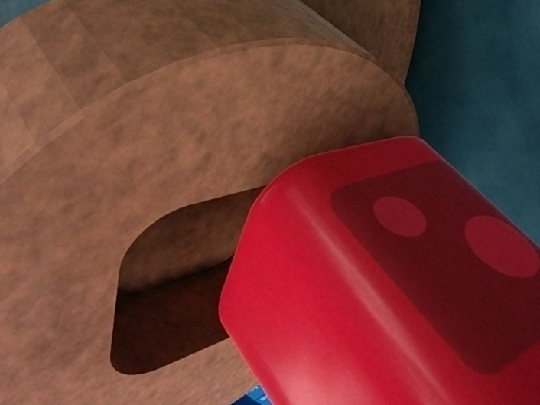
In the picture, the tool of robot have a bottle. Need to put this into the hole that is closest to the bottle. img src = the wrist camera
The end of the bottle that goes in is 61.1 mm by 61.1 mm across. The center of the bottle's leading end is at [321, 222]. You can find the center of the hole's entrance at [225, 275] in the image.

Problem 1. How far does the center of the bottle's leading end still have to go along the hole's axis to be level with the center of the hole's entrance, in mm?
10.4 mm
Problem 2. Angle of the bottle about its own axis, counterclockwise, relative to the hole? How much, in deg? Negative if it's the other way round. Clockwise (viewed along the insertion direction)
-2
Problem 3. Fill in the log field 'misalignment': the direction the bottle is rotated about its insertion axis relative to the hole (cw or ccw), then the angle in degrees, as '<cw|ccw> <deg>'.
cw 2
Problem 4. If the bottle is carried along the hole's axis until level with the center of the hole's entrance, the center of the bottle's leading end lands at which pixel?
[300, 199]
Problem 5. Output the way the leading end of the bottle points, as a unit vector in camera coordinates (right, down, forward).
[-0.62, -0.58, 0.53]
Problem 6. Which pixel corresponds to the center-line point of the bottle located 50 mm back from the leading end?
[443, 367]
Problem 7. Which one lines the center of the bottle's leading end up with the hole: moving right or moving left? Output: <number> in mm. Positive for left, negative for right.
29.4
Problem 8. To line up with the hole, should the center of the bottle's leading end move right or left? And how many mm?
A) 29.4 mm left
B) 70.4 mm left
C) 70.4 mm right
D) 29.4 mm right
A
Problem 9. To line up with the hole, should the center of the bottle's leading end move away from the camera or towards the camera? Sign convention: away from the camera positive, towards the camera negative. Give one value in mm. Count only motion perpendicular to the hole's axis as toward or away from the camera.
5.5
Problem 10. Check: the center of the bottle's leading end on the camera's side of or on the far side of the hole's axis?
Camera's side
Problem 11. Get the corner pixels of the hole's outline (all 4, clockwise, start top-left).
[124, 221], [336, 166], [291, 310], [105, 392]
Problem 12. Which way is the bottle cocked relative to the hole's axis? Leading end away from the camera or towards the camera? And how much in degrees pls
Towards, 4°
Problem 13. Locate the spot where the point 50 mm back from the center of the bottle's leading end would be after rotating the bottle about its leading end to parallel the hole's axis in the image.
[446, 359]
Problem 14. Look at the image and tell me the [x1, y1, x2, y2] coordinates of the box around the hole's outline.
[105, 166, 336, 392]
